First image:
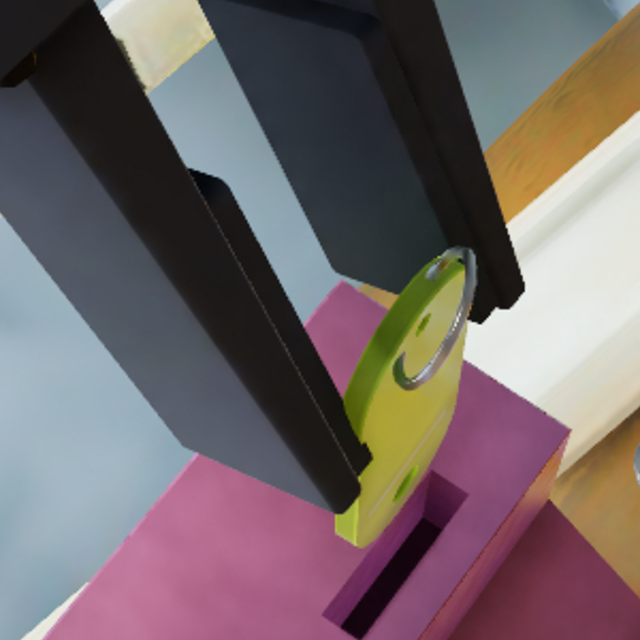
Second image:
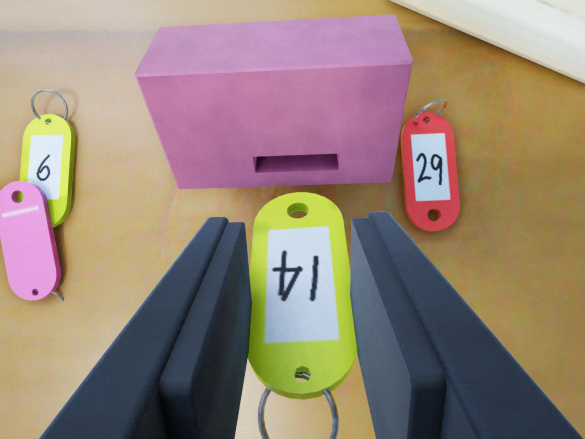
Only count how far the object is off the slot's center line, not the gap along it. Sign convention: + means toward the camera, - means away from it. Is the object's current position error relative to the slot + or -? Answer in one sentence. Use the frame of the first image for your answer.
The error is -.
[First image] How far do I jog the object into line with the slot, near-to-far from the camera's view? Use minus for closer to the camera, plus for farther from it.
-1.4 mm
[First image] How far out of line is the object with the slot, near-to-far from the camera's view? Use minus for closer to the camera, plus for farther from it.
+1.4 mm
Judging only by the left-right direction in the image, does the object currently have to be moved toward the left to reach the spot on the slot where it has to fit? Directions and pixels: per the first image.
No
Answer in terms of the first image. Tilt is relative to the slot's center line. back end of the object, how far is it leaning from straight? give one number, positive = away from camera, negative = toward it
+2°
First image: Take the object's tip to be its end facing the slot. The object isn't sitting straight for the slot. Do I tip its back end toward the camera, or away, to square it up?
Toward
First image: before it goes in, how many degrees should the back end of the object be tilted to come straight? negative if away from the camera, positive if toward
+2°
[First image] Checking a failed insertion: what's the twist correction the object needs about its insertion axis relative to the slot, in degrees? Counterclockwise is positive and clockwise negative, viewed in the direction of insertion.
-2°
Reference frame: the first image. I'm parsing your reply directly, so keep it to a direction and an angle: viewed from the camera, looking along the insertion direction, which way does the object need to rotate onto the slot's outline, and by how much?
clockwise 2°
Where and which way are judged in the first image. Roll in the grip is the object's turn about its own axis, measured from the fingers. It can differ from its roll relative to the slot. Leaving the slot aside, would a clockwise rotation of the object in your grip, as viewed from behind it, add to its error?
No
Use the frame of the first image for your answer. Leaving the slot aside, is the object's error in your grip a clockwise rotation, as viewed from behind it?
No
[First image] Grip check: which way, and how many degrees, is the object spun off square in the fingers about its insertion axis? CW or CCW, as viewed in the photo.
CCW 3°
